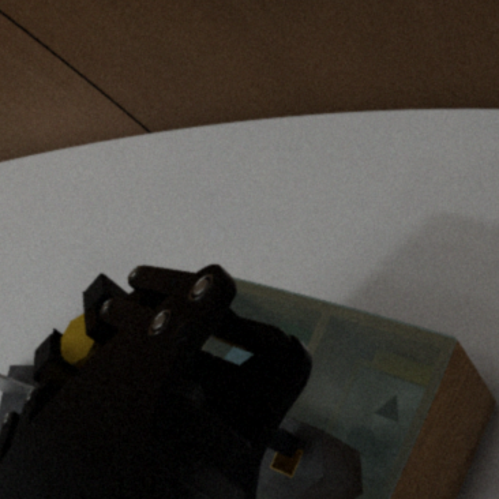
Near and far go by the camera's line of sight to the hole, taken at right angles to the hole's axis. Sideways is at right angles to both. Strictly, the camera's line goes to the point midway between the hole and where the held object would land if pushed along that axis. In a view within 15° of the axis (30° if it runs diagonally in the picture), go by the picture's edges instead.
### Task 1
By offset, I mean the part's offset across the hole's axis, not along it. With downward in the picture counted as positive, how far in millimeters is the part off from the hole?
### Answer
-5.9 mm
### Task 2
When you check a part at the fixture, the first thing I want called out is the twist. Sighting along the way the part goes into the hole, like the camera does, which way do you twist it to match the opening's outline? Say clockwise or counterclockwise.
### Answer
counterclockwise
